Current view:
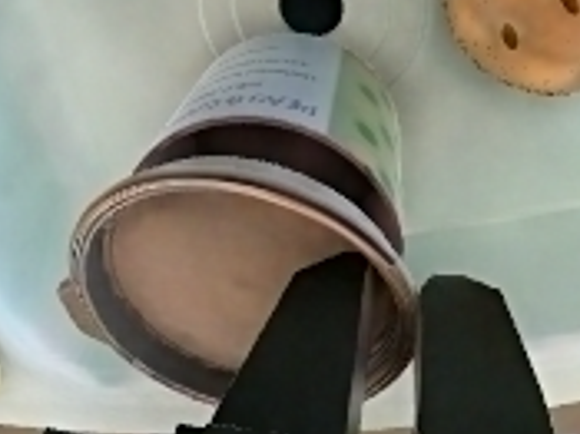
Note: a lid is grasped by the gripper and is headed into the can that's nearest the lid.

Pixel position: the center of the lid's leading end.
(246, 284)

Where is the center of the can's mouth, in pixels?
(257, 247)

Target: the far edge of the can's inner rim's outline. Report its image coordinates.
(230, 335)

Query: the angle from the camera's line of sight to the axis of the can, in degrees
39.0°

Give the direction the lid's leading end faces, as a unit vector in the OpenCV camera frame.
[0.16, -0.55, 0.82]

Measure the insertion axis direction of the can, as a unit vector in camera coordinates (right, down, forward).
[0.12, -0.47, 0.88]

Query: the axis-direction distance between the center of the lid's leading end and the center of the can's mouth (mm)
18.6 mm

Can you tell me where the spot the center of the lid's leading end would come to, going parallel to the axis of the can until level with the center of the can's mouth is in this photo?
(263, 227)

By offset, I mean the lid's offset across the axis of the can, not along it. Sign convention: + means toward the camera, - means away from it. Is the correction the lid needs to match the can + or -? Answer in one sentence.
The correction is -.

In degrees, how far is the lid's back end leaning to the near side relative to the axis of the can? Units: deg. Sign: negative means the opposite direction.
-6.0
